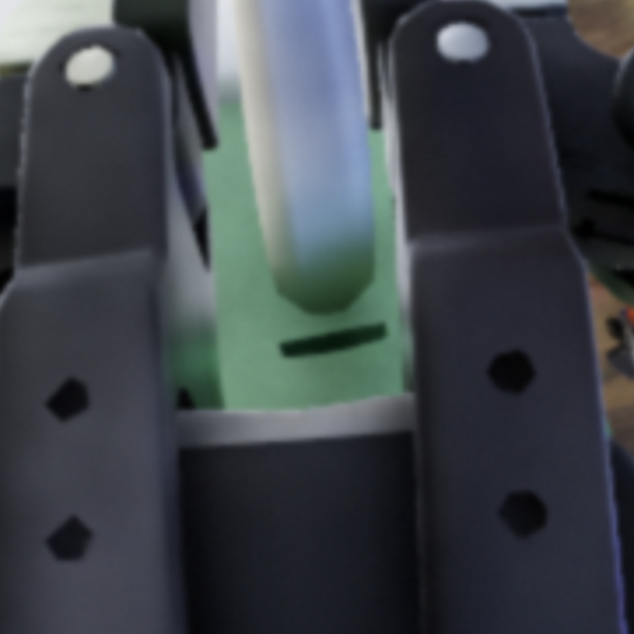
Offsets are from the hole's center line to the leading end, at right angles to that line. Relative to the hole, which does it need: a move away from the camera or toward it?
toward
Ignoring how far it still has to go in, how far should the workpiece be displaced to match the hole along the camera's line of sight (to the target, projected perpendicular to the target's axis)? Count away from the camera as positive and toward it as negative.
-5.5 mm
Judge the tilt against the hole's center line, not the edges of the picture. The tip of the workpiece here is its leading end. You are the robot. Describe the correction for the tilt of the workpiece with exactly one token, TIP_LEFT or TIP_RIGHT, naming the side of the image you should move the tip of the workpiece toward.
TIP_RIGHT
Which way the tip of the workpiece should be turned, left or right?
It should be turned to the right.
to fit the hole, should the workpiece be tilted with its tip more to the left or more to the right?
right
